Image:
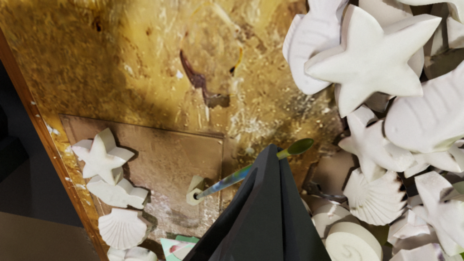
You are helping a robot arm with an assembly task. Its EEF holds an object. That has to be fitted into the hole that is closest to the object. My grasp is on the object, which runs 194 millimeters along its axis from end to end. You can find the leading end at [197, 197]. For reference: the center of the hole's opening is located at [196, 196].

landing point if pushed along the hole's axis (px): [197, 197]

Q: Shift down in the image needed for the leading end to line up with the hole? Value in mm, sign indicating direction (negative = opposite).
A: -1.5

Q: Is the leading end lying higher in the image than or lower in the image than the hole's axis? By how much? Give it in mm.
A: 1.5 mm lower

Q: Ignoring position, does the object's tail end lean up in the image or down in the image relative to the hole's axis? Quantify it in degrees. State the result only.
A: 3 degrees up

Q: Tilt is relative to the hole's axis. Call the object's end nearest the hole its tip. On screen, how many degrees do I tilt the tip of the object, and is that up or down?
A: 3°, up

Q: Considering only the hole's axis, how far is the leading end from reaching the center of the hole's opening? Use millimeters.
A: Unclear when looking along the axis: about 0 to 15 mm. A look from the side would help.
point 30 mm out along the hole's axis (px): [202, 193]
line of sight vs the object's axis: 16 degrees

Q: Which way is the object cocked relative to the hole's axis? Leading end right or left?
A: left

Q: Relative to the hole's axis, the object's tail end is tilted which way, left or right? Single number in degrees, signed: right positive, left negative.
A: +5
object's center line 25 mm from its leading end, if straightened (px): [202, 195]
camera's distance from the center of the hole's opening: 29.2 cm
